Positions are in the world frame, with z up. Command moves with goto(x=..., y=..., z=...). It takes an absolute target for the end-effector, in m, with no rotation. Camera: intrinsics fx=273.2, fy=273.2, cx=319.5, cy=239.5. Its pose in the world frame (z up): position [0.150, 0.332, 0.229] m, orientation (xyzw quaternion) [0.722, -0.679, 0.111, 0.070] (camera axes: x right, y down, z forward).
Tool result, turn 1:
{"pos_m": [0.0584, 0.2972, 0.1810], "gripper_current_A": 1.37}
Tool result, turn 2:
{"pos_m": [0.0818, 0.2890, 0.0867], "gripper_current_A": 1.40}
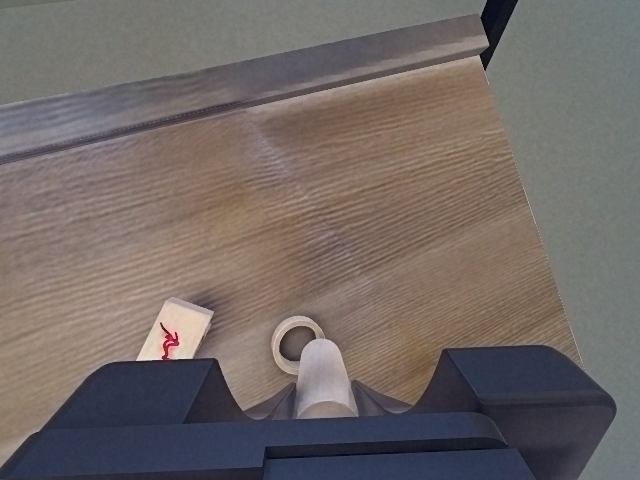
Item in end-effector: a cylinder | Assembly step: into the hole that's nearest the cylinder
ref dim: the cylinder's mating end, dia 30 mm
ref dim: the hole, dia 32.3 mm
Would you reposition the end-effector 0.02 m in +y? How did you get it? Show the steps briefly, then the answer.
Now at [0.0818, 0.2890, 0.0867]
Move by [0.0000, 0.0200, 0.0000]
x: 0.0818 + 0.0000 = 0.0818
y: 0.2890 + 0.0200 = 0.3090
z: 0.0867 + 0.0000 = 0.0867
Answer: goto(x=0.0818, y=0.3090, z=0.0867)

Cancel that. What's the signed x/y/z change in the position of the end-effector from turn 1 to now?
[0.0234, -0.0082, -0.0943]
